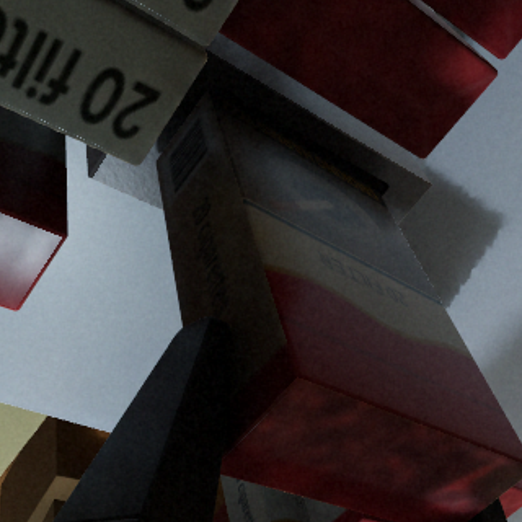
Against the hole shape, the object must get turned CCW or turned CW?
CCW
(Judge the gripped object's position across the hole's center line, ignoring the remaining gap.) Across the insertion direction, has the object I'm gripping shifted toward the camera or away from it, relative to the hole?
It has shifted toward the camera.
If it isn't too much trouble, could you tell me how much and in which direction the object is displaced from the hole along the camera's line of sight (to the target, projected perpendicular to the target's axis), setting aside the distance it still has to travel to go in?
2.6 mm toward the camera
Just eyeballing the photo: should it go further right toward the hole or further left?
It should go further right.
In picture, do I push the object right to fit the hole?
Yes
